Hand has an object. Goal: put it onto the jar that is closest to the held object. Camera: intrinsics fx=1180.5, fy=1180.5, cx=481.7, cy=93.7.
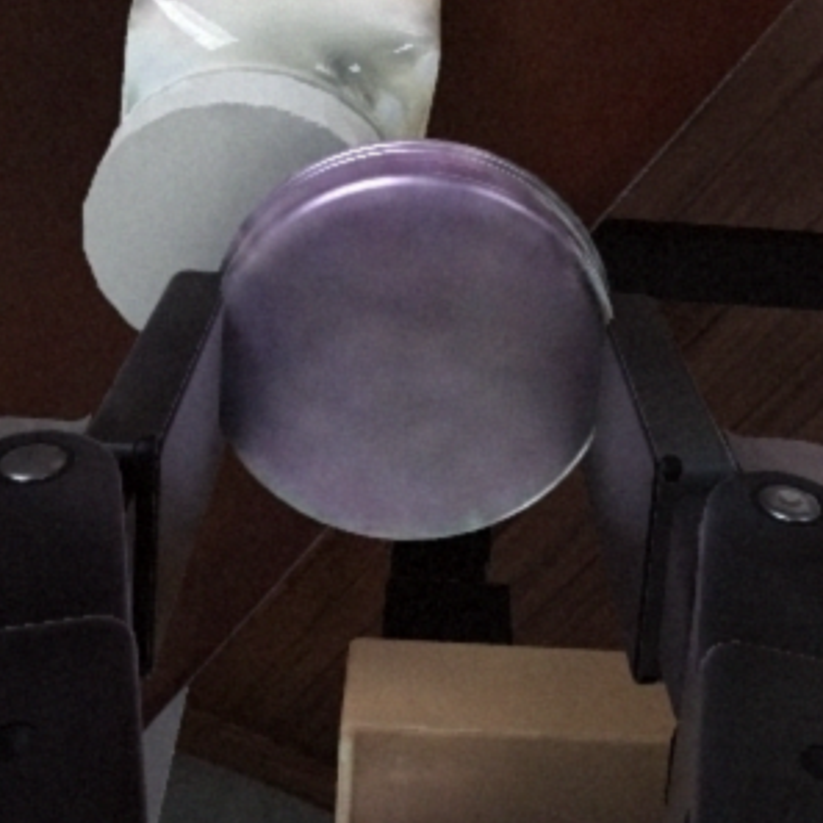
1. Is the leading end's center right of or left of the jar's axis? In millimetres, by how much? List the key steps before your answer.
Leading end at [413, 323], jar at [243, 244]
Gap along the axis ≈ 13.5 mm
Pushed straight on, it lands at [416, 255]
Its miss has a component of 172.5 px right
Scale that way ≈ 8.22 px/mm
Offset = 172.5 / 8.22 = 21.0 mm
So: right, 21.0 mm

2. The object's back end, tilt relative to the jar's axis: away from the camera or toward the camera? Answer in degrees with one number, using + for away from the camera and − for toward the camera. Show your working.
Leading end at [413, 323]
10 mm back along its center line: [413, 366]
If it were straight, that would be at [410, 381]
The difference has a component of 14.6 px toward the camera
At about 7.61 px/mm, that's 14.6 / 7.61 = 1.9 mm
Its back end leans asin(1.9 / 10) = 11° that way, so its leading end points away from the camera
So: -11

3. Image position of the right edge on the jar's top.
[401, 267]

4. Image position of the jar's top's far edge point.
[227, 369]

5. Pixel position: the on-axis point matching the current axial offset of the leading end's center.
[224, 311]
